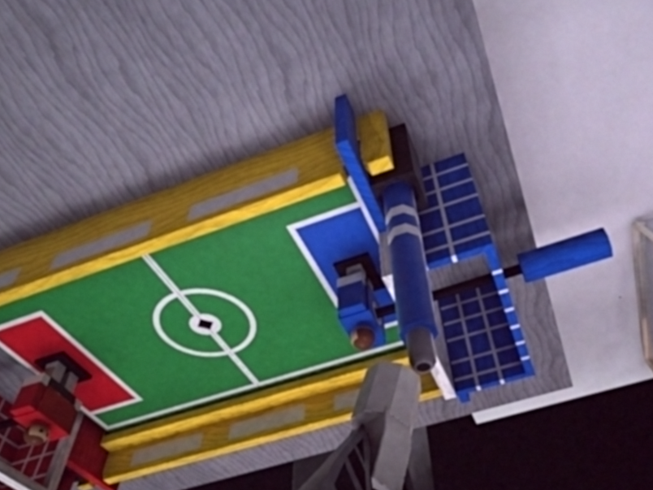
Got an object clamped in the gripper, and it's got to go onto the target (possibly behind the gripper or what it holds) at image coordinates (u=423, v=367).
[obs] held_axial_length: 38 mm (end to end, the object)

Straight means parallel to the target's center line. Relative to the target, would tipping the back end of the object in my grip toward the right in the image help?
Yes

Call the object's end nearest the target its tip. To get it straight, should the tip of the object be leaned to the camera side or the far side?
Lean it 4° to the camera side.

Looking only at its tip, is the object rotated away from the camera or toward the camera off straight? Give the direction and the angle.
Away from the camera, 4°

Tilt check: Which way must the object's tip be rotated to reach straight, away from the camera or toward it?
The tip must be rotated 4° toward the camera.

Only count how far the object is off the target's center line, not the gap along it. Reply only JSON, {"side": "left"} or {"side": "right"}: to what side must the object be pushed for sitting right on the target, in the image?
{"side": "right"}

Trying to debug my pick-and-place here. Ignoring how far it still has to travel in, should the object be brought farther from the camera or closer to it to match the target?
Farther
